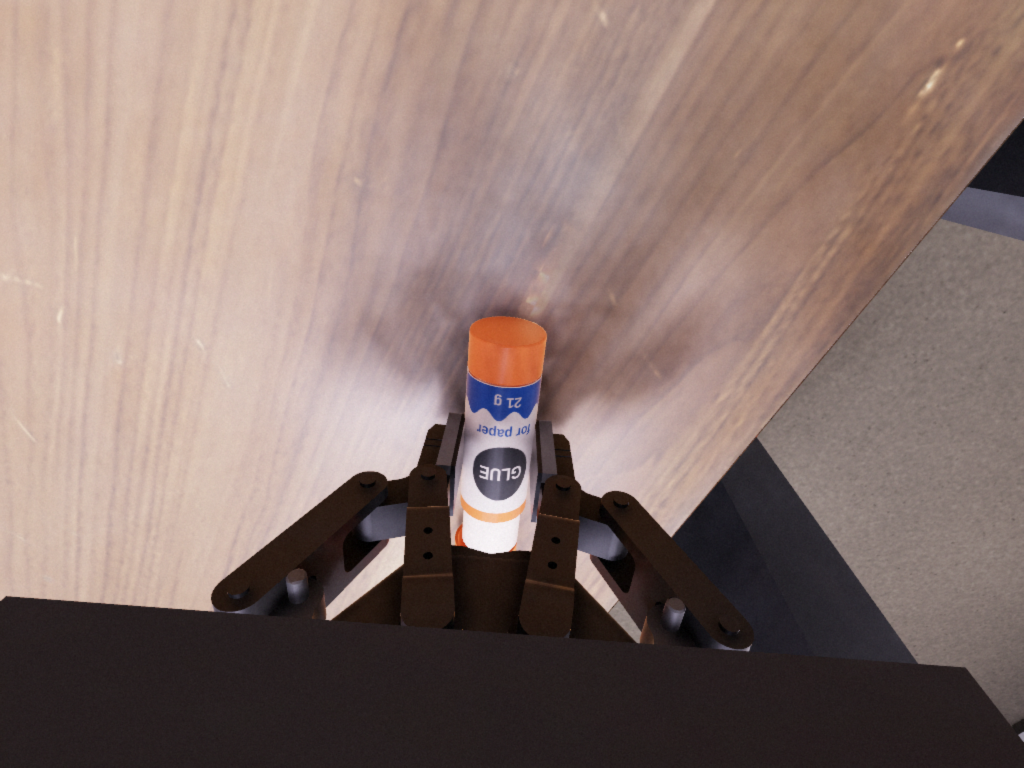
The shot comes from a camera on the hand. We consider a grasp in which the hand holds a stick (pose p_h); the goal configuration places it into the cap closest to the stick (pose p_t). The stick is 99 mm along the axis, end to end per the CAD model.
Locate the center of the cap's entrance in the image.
(486, 537)
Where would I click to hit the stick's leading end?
(489, 535)
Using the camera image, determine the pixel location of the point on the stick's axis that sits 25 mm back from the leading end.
(493, 491)
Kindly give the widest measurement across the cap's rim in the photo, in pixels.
56 px
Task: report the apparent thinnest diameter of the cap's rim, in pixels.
39 px
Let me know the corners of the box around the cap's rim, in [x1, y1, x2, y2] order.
[457, 517, 513, 558]
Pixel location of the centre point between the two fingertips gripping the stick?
(497, 445)
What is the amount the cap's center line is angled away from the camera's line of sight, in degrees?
47°
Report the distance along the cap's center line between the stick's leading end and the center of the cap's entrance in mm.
1.6 mm
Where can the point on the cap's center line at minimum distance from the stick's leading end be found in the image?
(486, 534)
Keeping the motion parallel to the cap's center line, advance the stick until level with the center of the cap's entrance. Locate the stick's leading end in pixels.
(489, 537)
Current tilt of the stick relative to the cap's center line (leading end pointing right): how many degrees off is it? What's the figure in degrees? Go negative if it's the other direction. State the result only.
-1
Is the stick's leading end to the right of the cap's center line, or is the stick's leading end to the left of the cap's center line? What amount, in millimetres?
Right, 1.6 mm
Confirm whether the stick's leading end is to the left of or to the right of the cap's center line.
Right
